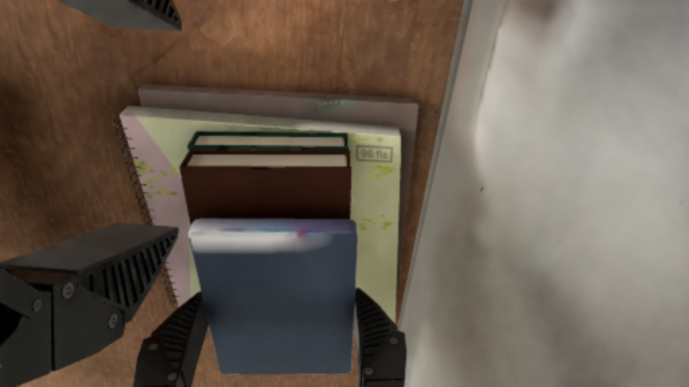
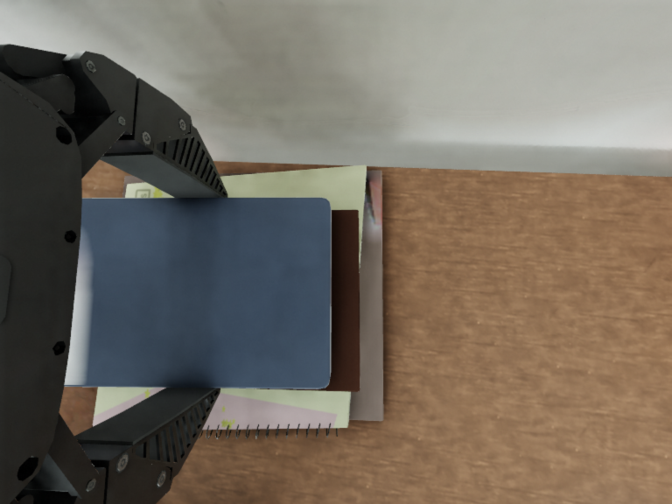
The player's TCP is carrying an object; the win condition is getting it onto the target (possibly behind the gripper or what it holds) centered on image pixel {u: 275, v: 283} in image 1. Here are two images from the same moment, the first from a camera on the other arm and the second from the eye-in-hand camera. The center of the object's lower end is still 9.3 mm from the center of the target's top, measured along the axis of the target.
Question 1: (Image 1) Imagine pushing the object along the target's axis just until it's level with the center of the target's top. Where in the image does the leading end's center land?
[283, 289]
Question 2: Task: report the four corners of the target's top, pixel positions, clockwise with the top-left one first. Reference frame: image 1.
[177, 166], [352, 166], [346, 369], [217, 370]
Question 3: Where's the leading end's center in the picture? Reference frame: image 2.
[204, 289]
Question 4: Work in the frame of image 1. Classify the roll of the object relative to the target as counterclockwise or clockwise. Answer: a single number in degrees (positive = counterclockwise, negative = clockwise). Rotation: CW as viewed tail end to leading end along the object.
0
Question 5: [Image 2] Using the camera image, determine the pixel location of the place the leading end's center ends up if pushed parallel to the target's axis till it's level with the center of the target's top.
[212, 289]
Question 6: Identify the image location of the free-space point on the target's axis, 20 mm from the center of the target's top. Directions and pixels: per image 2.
[183, 299]
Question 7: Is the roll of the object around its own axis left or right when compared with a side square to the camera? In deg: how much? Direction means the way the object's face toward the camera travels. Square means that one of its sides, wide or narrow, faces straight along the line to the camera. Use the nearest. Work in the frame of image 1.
left, 8°
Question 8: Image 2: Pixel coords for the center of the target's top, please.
[202, 297]
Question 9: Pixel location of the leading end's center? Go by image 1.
[281, 298]
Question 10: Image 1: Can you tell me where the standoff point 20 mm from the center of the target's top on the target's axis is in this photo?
[272, 303]
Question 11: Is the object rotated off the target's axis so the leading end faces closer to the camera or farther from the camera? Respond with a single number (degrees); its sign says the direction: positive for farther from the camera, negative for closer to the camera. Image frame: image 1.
-4
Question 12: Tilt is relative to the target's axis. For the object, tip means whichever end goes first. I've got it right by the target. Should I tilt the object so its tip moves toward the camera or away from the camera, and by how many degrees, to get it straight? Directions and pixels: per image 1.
Tip away from the camera, 4°
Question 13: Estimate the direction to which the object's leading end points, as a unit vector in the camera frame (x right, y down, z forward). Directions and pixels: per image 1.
[-0.02, -0.58, 0.81]
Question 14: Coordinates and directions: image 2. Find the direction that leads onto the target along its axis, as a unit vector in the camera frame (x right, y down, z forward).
[0.08, 0.10, 0.99]
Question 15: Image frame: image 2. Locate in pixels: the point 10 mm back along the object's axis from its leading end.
[196, 289]
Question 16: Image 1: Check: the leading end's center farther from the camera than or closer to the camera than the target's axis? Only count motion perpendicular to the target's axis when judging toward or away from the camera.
farther
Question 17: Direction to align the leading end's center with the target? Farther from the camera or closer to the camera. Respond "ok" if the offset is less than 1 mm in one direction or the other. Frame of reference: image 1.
closer
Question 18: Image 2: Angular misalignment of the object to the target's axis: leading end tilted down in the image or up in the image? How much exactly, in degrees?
up, 1°
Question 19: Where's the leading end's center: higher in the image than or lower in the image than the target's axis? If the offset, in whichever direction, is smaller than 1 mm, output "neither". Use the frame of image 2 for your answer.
higher
